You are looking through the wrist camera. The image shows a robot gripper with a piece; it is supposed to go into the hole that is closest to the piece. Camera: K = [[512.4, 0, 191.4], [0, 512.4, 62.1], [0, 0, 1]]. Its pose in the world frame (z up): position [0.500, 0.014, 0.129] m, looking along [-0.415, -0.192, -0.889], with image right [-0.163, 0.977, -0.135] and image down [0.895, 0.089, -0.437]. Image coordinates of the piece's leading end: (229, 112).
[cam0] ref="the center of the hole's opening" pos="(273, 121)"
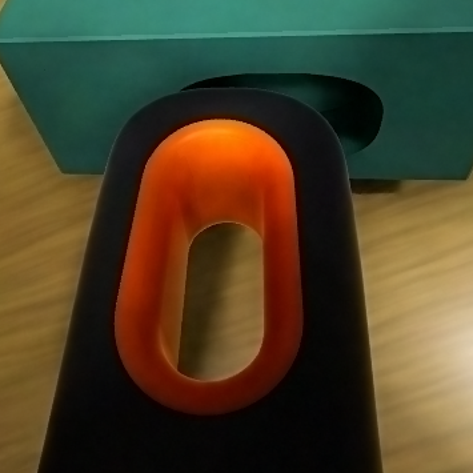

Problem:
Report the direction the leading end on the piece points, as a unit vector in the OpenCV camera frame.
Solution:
[0.09, -0.72, 0.69]
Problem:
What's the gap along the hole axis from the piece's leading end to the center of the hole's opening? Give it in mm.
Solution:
2 mm
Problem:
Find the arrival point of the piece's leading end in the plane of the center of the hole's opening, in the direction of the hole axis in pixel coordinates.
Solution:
(229, 104)
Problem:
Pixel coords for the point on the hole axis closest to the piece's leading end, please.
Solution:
(273, 129)
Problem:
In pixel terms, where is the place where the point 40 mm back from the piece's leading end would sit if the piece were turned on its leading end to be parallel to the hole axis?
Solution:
(216, 373)
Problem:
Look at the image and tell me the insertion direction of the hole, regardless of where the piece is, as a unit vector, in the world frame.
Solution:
[-0.95, -0.11, -0.30]
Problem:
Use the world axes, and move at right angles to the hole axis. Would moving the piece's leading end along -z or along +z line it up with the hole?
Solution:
-z
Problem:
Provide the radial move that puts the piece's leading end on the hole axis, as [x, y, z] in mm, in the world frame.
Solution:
[0.6, 7.7, -4.7]
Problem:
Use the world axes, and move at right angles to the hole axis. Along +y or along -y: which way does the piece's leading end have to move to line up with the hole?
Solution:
+y
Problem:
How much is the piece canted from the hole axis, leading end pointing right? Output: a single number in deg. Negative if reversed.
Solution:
+0.2
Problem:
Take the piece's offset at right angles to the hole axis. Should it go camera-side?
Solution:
No.
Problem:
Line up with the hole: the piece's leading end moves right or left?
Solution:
right
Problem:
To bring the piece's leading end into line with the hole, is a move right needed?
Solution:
yes
